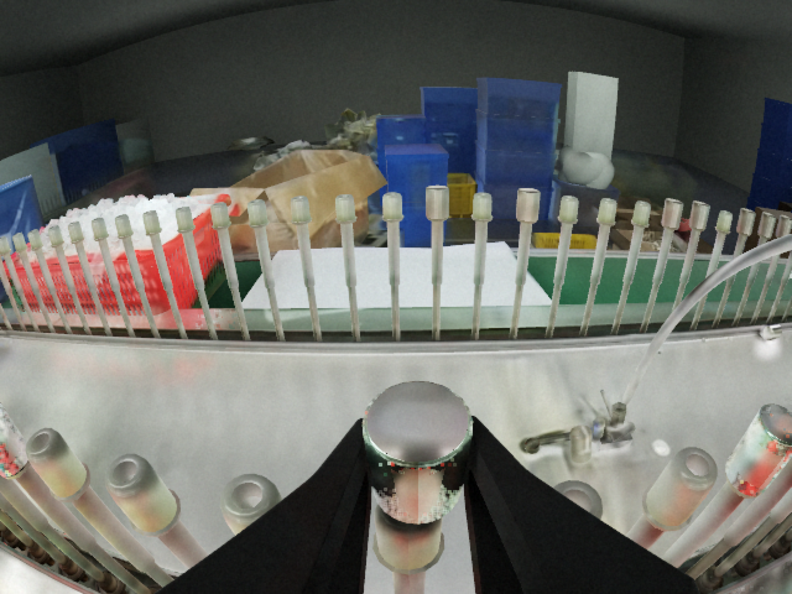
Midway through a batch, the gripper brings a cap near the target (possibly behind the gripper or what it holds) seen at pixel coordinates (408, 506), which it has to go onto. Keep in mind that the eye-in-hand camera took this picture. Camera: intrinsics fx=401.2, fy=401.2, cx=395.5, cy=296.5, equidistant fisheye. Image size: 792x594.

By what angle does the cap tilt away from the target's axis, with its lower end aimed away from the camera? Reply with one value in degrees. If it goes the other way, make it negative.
+4.8

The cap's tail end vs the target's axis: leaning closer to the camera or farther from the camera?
closer

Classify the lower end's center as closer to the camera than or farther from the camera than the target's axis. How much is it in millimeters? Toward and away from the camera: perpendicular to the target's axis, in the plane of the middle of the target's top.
farther, 4.7 mm

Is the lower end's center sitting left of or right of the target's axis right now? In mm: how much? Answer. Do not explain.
right, 2.5 mm

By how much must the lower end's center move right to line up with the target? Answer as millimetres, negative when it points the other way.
-2.5

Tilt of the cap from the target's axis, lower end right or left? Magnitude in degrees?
right, 0.6 degrees

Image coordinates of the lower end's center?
x=417, y=484

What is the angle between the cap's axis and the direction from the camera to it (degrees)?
27.7 degrees

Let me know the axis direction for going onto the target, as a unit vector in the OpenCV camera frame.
[0.02, 0.86, 0.51]

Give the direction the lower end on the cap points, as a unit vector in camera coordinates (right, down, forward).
[0.04, 0.81, 0.58]

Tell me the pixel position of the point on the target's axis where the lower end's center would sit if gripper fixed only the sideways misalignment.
x=408, y=497

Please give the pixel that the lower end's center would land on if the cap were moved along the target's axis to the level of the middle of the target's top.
x=417, y=493
